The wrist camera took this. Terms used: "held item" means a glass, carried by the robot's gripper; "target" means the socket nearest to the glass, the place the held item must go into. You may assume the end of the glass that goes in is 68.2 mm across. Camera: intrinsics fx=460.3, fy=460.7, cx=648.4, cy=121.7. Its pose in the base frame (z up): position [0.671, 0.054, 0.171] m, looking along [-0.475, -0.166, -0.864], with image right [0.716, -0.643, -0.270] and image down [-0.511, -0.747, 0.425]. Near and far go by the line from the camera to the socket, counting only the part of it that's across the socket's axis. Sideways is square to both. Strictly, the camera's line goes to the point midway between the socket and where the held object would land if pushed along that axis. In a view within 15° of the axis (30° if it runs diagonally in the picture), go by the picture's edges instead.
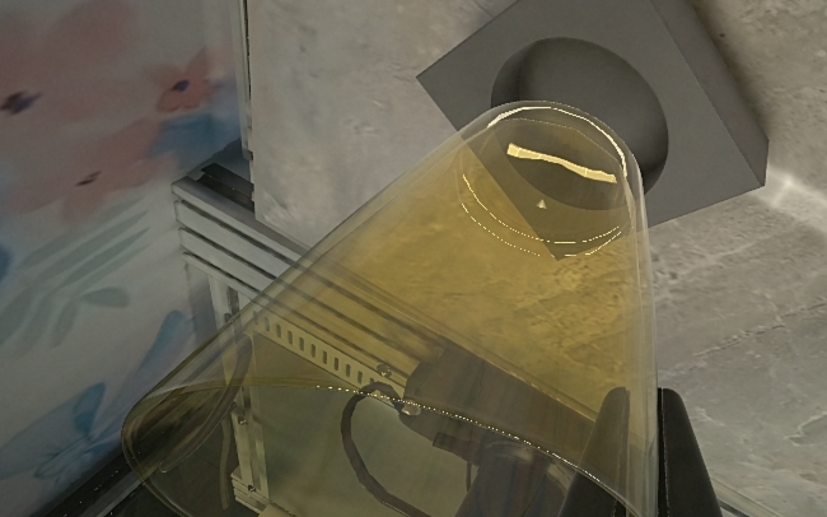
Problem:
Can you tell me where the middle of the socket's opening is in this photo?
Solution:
(575, 131)
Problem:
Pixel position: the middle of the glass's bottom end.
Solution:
(550, 180)
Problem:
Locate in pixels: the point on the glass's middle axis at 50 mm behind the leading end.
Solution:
(494, 310)
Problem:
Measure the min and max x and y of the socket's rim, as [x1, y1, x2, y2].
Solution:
[490, 37, 668, 209]
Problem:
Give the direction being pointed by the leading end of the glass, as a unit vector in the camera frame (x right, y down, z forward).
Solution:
[0.08, -0.51, 0.86]
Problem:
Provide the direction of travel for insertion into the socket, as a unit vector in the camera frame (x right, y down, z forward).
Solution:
[0.27, -0.42, 0.86]
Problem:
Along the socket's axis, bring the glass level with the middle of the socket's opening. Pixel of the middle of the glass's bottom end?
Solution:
(577, 148)
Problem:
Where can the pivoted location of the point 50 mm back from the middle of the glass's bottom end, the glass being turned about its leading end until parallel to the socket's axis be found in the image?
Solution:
(454, 293)
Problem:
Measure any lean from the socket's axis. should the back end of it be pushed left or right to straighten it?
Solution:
left
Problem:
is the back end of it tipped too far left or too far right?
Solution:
right
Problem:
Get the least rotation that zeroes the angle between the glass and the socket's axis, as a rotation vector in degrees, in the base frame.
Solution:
[-11, -5, 0]
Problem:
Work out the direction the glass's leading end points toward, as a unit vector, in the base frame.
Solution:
[-0.09, 0.19, -0.98]
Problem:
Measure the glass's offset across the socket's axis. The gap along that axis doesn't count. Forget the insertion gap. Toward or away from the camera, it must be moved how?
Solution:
Toward the camera
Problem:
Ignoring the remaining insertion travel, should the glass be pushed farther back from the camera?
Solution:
No.
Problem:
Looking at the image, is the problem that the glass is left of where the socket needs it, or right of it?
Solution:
It's right of it.
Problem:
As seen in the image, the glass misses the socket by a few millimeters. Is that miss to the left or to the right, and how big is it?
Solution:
To the right, 4.7 mm
